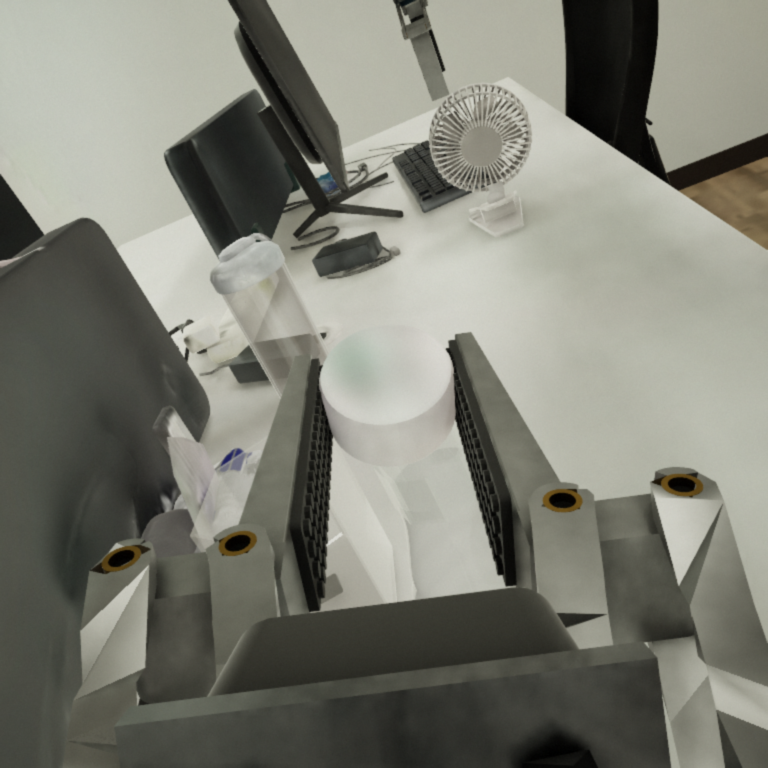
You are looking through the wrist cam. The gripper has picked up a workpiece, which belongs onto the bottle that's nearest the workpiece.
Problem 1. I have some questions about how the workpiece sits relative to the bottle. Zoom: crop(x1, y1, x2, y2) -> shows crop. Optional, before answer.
crop(280, 340, 490, 550)
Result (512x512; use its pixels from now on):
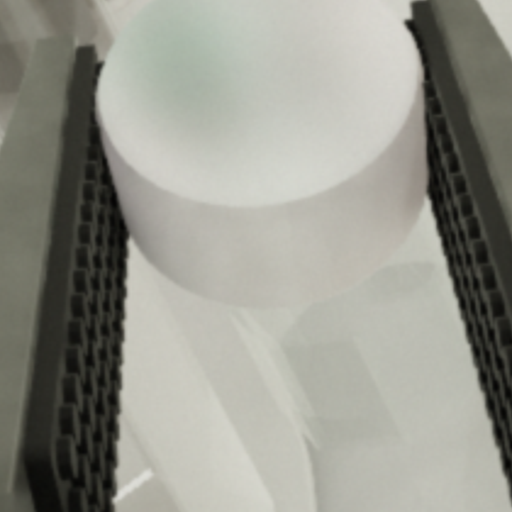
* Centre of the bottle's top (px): [341, 265]
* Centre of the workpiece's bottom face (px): [274, 187]
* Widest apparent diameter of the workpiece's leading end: 302 px
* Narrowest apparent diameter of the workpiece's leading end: 239 px
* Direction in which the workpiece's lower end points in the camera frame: [0.10, 0.64, 0.76]
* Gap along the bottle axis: 12.0 mm
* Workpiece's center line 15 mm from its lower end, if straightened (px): [220, 75]
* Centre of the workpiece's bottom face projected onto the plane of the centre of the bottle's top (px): [314, 271]
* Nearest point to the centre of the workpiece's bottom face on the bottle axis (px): [301, 180]
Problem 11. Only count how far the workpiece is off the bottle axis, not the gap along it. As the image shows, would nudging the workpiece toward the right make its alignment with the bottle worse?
No
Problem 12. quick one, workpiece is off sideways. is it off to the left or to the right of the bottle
to the left
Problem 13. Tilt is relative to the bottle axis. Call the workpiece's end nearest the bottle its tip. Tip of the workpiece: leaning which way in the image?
Left
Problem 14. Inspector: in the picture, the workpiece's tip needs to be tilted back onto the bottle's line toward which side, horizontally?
Right
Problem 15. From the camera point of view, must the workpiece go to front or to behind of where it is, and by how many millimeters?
To front, 1.1 mm
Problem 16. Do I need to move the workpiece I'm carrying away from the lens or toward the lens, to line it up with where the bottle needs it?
I need to move it toward the lens.
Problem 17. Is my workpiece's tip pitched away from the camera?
Yes.
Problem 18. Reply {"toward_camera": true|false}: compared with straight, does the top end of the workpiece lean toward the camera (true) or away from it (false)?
{"toward_camera": true}
